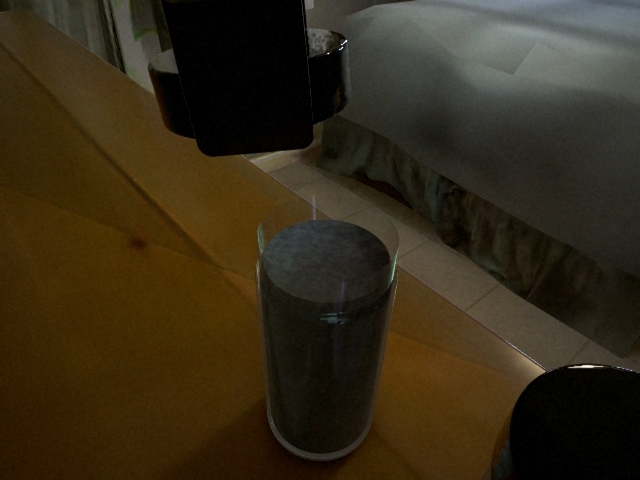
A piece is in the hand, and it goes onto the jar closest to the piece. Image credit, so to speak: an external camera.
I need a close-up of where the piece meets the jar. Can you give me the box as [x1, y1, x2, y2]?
[40, 0, 430, 390]
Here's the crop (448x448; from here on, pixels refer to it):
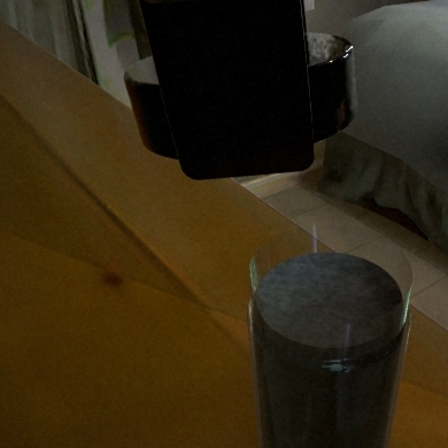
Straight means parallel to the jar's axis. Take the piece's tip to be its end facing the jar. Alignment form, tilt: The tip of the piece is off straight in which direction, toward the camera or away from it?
The tip is off straight by 4.2° toward the camera.
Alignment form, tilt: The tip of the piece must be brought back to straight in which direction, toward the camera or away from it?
The tip must be brought back 4.2° away from the camera.
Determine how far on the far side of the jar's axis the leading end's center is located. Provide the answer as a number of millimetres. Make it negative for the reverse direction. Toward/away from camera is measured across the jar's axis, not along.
7.2
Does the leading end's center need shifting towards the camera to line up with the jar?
yes
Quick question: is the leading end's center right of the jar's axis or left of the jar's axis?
left
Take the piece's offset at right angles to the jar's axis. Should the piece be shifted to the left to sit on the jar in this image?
No
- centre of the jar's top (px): (329, 294)
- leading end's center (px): (250, 120)
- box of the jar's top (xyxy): [256, 252, 402, 347]
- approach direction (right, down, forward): [-0.02, 0.78, 0.62]
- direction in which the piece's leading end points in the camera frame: [0.09, 0.82, 0.56]
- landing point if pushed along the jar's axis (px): (260, 277)
